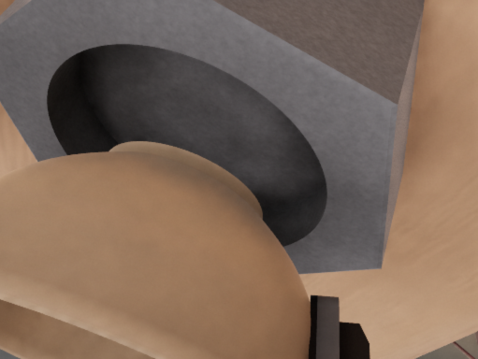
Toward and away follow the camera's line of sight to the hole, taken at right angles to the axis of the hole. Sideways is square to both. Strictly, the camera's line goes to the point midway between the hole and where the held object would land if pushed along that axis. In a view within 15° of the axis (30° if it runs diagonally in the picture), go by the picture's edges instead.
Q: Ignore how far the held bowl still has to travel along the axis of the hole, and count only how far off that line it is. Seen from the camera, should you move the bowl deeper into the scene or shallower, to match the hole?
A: Shallower

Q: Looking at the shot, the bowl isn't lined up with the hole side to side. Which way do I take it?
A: Left

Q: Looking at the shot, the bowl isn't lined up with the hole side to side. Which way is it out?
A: Right

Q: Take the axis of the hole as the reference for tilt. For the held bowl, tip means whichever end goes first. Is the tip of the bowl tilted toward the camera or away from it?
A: toward

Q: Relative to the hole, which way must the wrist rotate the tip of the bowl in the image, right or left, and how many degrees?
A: Right, 3 degrees
